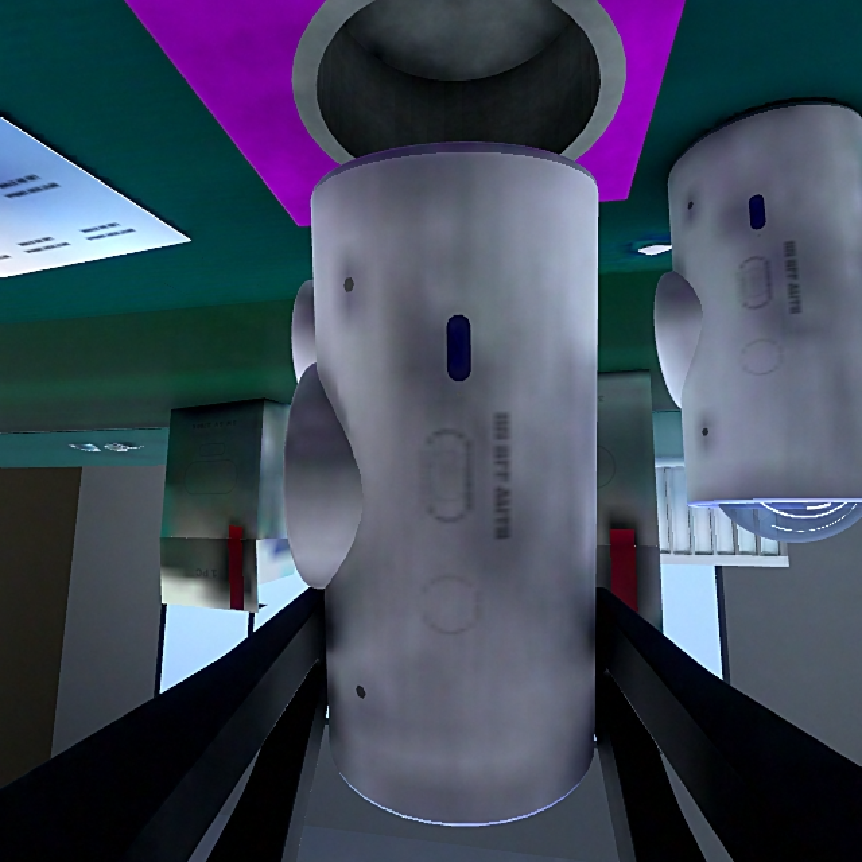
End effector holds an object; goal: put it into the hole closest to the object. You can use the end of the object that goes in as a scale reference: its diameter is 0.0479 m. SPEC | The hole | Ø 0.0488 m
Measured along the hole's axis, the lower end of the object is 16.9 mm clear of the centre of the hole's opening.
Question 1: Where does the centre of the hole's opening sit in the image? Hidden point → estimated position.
(456, 108)
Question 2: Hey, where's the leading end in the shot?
(452, 195)
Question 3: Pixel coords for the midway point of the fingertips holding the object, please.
(460, 608)
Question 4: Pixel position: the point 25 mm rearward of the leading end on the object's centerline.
(455, 343)
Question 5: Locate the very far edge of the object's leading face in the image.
(452, 231)
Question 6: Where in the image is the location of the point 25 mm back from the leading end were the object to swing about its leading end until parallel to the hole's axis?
(452, 335)
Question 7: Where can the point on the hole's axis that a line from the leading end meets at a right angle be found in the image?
(456, 196)
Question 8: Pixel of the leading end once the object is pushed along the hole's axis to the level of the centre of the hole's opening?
(453, 107)
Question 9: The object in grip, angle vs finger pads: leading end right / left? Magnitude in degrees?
left, 2°
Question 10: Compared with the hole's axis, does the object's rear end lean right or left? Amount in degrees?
right, 1°
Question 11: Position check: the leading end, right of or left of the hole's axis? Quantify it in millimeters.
left, 1 mm
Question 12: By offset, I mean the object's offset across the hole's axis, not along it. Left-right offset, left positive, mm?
1 mm
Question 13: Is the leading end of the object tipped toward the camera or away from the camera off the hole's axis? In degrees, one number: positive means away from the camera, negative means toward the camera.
-14
